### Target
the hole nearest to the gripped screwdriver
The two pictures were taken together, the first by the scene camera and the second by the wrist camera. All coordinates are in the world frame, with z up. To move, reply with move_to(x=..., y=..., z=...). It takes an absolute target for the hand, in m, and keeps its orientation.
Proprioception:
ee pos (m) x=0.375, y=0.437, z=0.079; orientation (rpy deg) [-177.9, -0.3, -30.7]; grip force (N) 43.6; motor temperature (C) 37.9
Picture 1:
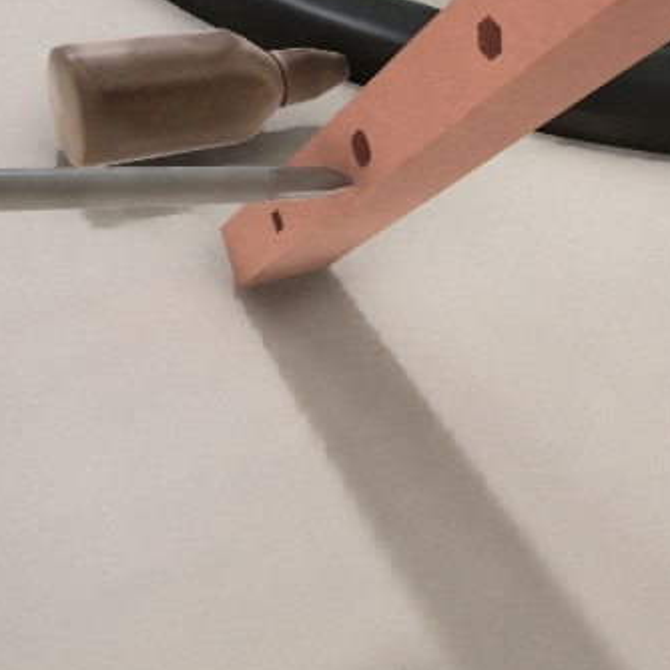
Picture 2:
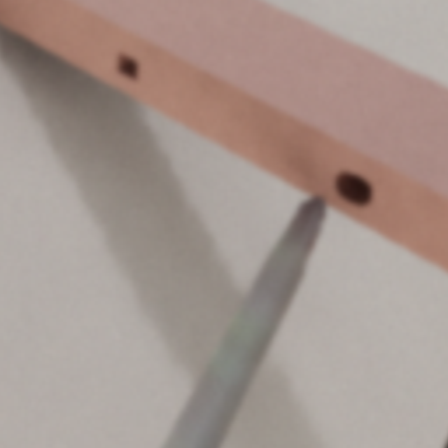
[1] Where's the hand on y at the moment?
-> 0.437 m
